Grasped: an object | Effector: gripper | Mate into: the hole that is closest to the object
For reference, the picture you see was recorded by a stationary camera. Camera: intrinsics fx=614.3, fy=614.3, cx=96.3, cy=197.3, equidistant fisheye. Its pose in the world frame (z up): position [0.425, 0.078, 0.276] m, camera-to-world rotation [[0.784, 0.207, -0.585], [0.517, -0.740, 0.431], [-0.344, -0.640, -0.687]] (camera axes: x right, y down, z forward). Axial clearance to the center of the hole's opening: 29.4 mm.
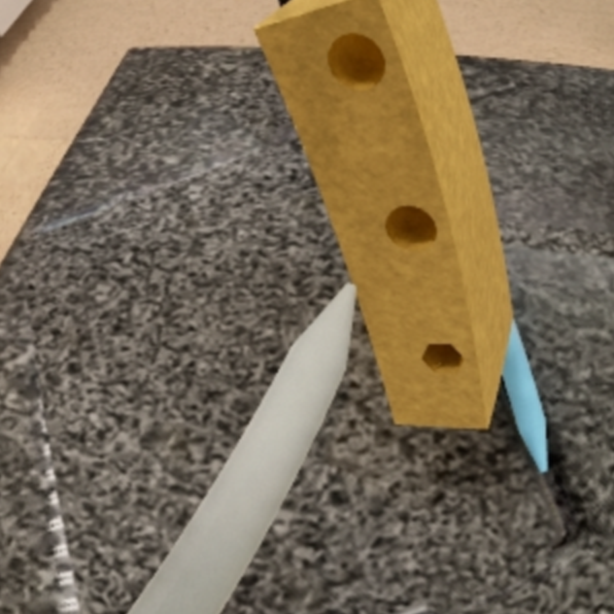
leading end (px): [350, 287]
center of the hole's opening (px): [410, 229]
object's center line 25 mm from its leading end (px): [313, 368]
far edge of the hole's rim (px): [402, 248]
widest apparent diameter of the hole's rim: 53 px
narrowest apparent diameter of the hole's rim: 43 px
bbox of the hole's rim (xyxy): [385, 205, 437, 251]
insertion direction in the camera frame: [0.60, -0.52, 0.61]
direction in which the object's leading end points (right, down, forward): [0.56, -0.61, 0.56]
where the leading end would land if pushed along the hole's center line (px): [383, 220]
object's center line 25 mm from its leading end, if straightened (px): [312, 360]
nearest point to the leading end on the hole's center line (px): [382, 298]
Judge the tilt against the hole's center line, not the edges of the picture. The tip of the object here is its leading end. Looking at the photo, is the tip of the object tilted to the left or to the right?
To the left.
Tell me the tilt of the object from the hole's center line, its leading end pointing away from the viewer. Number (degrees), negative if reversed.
-6
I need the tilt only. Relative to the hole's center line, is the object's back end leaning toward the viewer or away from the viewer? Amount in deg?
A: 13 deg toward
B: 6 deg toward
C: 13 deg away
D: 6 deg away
D
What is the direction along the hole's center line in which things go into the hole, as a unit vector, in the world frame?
[0.00, 0.96, -0.30]
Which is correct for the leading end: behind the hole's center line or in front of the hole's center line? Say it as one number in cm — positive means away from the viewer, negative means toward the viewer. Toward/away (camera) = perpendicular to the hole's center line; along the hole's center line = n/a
0.12
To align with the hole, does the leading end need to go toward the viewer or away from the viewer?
toward
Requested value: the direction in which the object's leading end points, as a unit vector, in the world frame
[-0.02, 0.98, -0.19]
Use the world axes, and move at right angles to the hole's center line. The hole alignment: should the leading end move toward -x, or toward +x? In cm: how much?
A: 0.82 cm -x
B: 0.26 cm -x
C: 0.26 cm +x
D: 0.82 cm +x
D
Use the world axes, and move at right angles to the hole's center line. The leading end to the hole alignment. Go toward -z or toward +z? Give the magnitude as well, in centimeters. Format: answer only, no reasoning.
0.07 cm -z
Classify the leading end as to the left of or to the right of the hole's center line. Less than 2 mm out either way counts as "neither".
left
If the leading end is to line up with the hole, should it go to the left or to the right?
right
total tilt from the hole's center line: 6 deg
